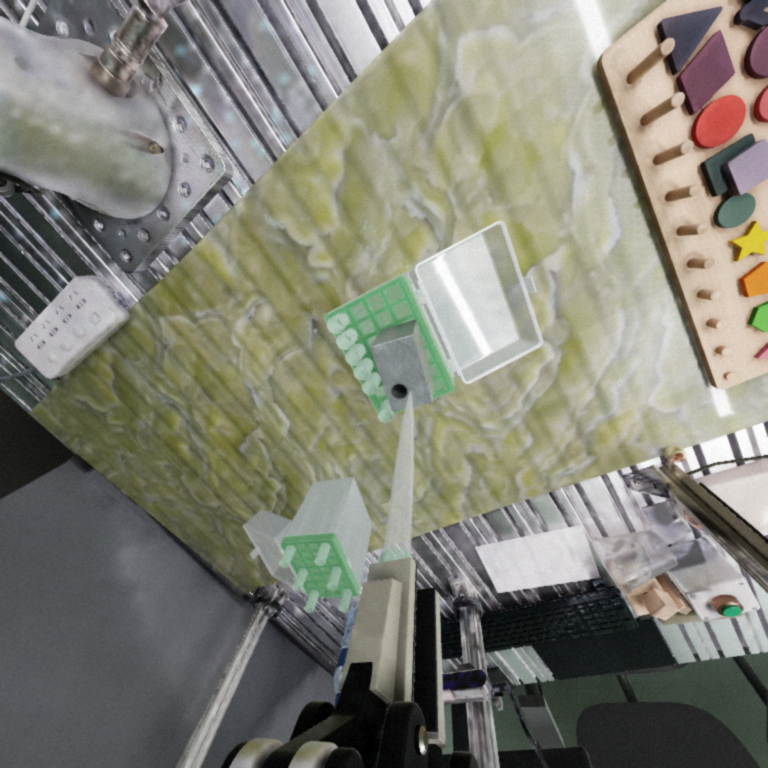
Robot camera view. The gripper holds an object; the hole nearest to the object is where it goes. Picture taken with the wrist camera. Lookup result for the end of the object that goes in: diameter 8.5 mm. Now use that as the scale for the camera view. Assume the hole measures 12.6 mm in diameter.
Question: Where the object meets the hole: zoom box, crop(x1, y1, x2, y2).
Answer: crop(360, 330, 460, 430)
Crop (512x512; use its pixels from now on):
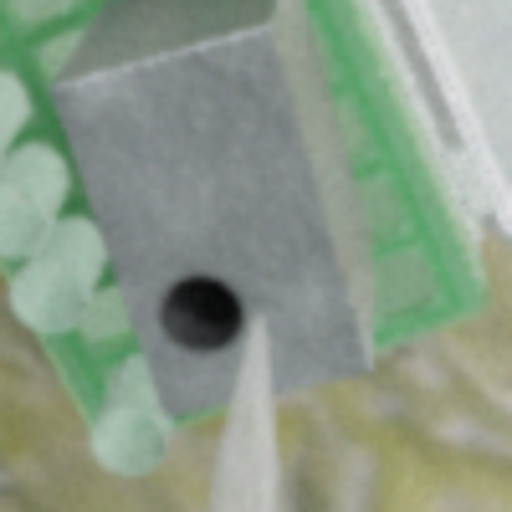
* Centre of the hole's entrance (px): (201, 314)
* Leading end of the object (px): (259, 320)
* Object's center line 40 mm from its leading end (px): (245, 484)
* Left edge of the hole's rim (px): (161, 307)
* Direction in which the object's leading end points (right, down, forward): [0.12, -0.50, 0.86]
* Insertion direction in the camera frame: [0.14, -0.39, 0.91]
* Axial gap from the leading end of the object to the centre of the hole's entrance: 10 mm
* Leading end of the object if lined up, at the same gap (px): (195, 342)
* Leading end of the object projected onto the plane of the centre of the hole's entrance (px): (263, 293)
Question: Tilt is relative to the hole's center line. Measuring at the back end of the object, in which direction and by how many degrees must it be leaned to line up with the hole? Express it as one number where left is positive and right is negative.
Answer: +2°
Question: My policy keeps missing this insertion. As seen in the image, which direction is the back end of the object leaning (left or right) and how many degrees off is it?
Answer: Right, 2 degrees
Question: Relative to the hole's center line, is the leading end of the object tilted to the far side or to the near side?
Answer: Near side
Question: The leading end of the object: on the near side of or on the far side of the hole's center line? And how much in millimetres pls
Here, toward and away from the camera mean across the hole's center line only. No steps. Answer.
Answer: Near side, 6 mm
